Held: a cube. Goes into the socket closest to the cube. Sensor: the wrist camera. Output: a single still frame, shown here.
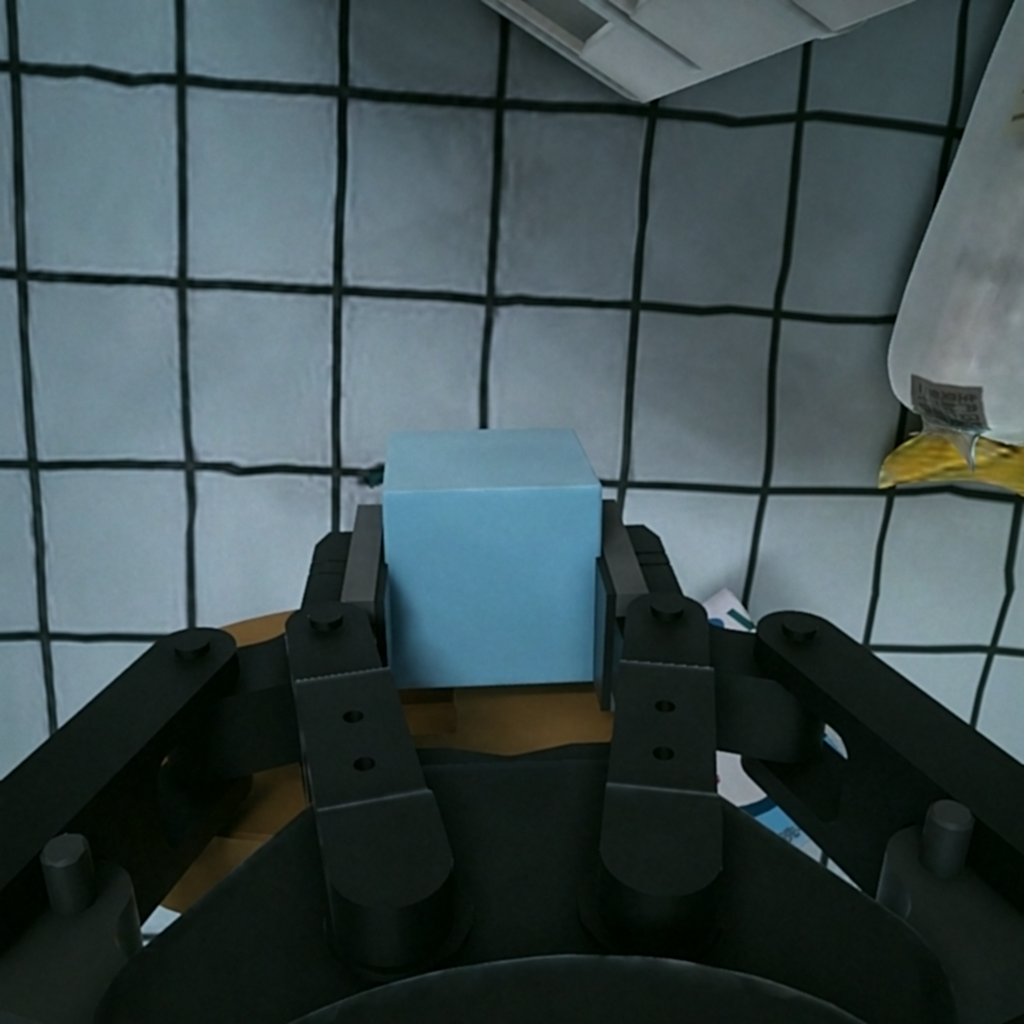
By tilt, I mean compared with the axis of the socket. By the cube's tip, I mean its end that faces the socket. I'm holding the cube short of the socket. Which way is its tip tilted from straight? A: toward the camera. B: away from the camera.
B
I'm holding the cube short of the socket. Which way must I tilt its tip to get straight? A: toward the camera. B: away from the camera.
A
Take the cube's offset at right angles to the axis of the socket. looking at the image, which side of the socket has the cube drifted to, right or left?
right
